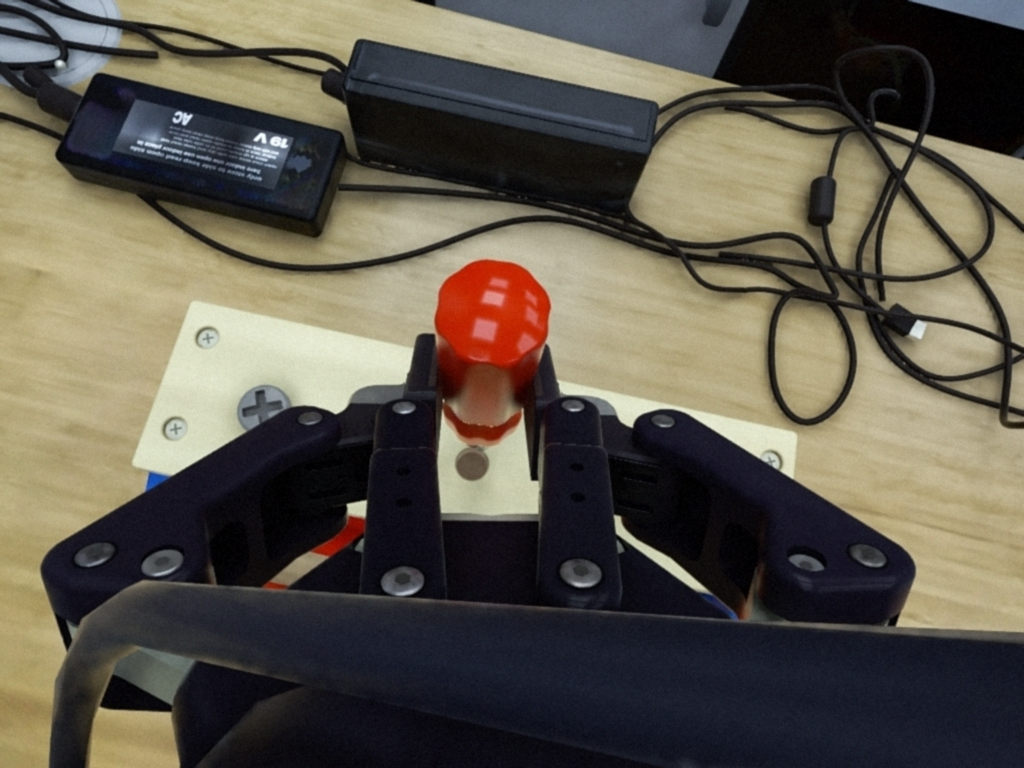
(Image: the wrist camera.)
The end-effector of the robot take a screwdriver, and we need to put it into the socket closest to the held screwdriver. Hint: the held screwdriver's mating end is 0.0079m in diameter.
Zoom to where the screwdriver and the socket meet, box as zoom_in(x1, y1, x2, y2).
zoom_in(430, 390, 550, 510)
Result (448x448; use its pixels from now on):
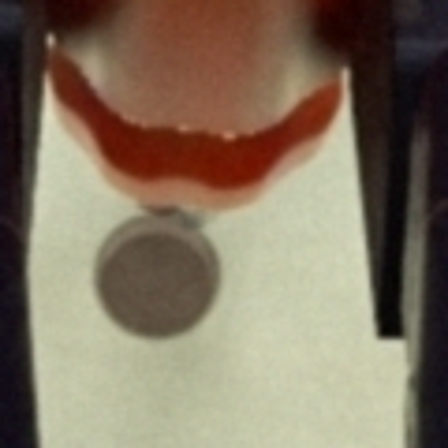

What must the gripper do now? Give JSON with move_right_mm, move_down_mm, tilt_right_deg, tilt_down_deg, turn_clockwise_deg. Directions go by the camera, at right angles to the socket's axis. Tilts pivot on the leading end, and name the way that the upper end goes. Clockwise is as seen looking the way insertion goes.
{"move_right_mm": -2.5, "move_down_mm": 7.1, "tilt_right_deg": 0, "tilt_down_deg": 1, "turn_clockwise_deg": 0}
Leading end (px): [182, 203]
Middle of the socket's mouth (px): [156, 275]
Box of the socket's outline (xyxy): [98, 217, 215, 334]
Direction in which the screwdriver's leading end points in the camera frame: [-0.07, 0.30, 0.95]

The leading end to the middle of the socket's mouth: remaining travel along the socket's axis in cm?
Unclear from nearly end-on: roughly 0.00 to 0.80 cm. A side view would help.
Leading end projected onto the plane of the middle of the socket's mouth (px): [182, 207]
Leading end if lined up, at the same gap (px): [157, 271]
